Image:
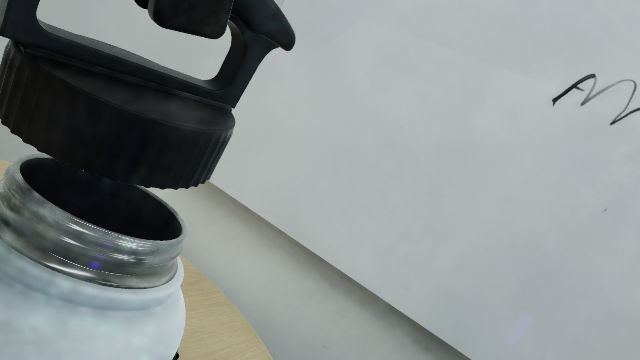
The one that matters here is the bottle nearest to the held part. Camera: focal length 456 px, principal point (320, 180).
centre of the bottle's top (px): (109, 196)
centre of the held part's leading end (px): (114, 135)
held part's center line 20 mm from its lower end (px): (135, 80)
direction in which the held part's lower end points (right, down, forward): [-0.46, 0.84, 0.28]
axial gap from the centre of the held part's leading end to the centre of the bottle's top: 19.1 mm
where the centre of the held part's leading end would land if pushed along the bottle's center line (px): (87, 185)

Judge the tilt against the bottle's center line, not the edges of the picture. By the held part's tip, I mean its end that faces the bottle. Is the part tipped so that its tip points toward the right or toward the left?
Its tip points toward the right.

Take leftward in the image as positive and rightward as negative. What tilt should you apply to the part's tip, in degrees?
6°

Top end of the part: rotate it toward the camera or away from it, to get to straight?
Away
